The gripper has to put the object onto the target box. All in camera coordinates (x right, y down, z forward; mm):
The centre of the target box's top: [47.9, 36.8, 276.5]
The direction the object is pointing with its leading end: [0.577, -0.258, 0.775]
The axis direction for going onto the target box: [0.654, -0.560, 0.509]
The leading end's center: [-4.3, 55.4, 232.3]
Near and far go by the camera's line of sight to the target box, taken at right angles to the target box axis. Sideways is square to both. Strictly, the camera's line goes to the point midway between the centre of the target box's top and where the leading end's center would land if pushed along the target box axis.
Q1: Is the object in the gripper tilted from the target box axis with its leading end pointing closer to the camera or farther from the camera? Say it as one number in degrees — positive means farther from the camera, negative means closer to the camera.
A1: 23
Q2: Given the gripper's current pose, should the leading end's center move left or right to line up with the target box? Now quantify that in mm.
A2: right, 16.9 mm
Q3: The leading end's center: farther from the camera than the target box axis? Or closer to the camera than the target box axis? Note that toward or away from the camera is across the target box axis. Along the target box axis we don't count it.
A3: closer
